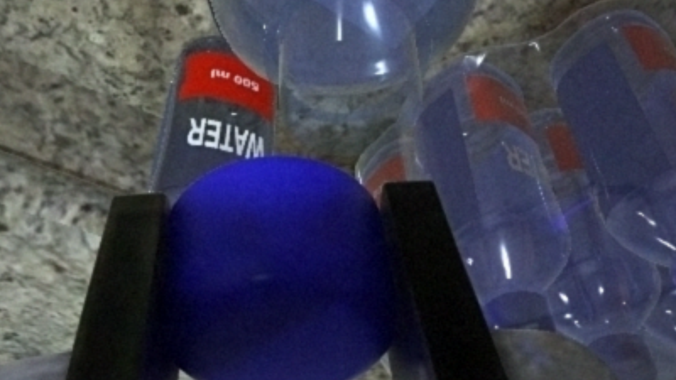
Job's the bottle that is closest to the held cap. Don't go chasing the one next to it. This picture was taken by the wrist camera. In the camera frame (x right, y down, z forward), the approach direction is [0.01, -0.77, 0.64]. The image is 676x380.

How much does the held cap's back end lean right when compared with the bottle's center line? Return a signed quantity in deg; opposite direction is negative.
4
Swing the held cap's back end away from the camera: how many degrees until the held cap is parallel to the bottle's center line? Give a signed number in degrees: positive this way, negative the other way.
2
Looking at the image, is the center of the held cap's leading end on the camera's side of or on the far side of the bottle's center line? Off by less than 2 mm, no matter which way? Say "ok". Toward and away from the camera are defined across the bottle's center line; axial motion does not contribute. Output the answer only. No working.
ok
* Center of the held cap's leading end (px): (274, 235)
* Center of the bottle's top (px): (349, 103)
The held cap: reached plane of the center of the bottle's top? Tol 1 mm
No
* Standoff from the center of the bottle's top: 30.5 mm
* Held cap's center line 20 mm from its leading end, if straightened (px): (269, 357)
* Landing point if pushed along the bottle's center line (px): (280, 101)
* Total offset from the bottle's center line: 12.1 mm
